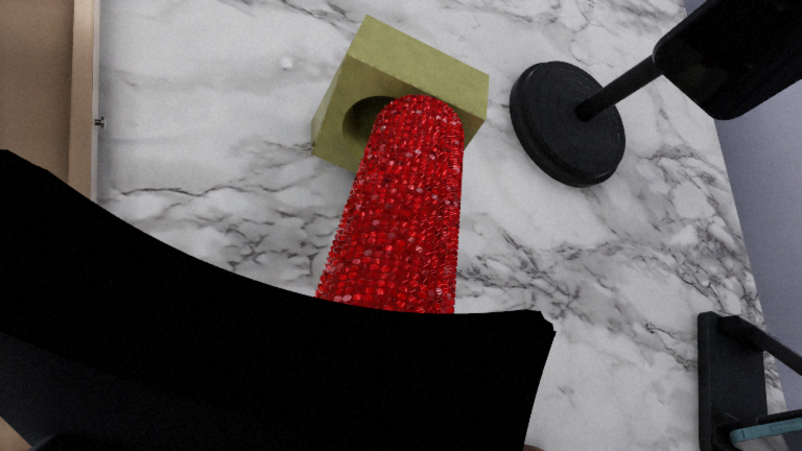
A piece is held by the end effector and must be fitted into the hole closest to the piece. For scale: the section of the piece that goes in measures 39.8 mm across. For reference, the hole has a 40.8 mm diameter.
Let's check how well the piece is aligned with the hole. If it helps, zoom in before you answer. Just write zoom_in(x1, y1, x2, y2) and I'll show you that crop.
zoom_in(210, 0, 630, 420)
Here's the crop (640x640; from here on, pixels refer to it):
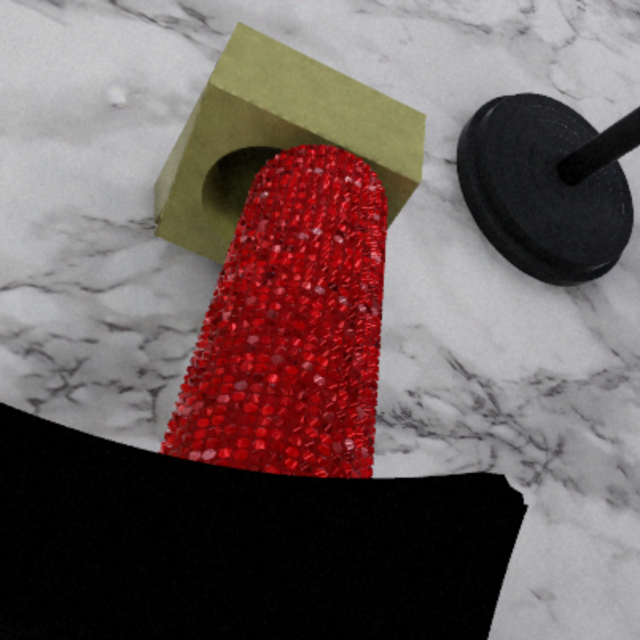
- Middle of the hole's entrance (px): [268, 206]
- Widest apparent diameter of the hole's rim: 137 px
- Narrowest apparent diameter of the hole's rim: 109 px
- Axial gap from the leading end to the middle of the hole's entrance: 3.8 mm
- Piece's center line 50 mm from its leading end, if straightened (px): [290, 327]
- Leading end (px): [318, 202]
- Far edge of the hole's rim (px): [256, 256]
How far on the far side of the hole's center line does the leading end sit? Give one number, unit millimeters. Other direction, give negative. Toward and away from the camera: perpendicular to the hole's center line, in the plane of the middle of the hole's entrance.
-9.1
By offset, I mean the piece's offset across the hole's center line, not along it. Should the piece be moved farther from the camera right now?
Yes
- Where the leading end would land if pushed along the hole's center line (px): [320, 195]
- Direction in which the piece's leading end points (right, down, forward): [0.13, -0.67, 0.73]
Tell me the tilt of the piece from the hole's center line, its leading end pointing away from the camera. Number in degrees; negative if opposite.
+5
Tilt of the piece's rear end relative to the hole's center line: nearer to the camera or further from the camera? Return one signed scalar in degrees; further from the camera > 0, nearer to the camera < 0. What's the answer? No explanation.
-5
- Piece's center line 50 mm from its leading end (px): [296, 315]
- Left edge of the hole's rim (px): [202, 188]
